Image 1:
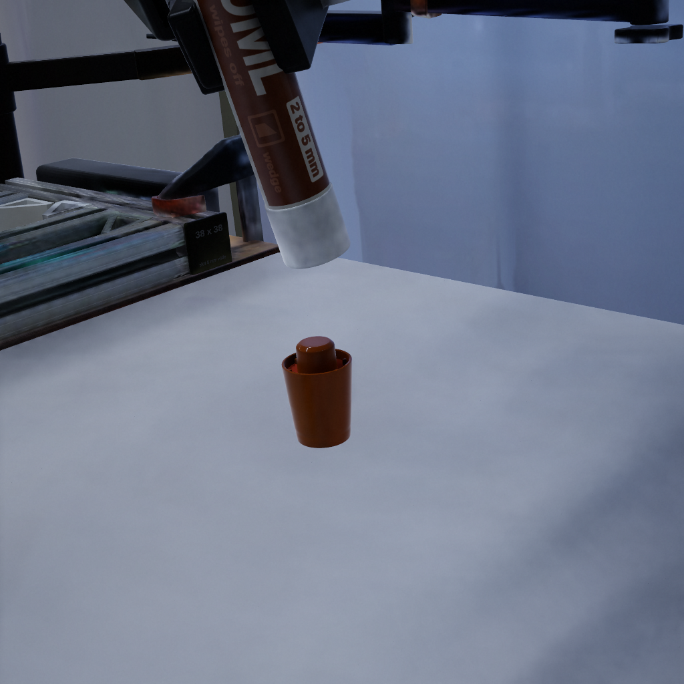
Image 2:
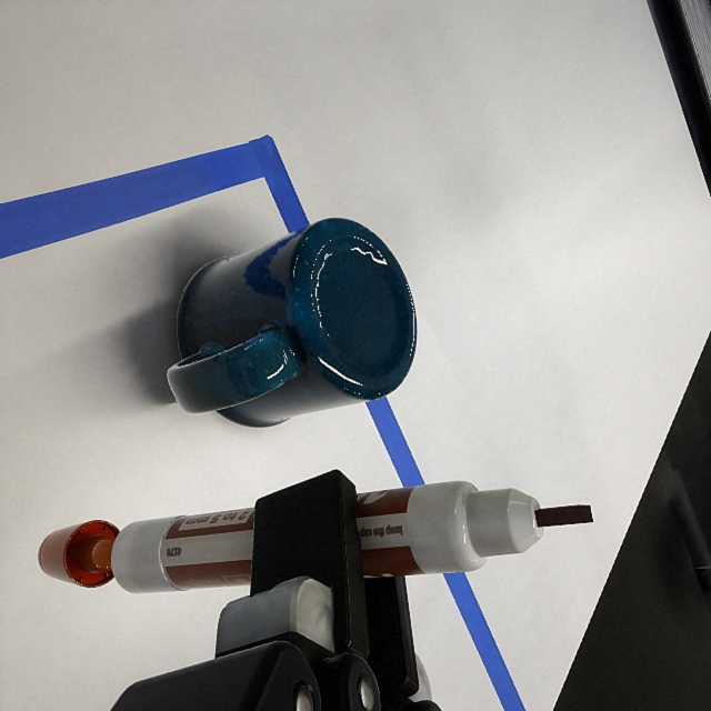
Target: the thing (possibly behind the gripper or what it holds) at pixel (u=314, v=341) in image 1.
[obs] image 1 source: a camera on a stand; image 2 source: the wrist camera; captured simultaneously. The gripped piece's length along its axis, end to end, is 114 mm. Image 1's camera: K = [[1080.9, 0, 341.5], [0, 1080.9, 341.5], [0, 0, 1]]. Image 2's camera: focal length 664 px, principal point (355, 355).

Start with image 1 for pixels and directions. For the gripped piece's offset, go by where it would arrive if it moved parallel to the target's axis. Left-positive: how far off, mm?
-2.9 mm
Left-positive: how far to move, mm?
2.9 mm
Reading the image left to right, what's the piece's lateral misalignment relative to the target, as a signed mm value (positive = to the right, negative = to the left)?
+2.9 mm
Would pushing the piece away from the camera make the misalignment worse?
Yes
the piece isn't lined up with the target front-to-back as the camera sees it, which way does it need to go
forward, toward the camera
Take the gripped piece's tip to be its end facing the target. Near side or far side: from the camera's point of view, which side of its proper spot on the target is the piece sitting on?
Far side
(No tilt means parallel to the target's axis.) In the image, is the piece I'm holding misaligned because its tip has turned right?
Yes
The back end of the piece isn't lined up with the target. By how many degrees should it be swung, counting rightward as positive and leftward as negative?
+12°
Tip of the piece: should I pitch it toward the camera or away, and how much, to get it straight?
Toward, 6°
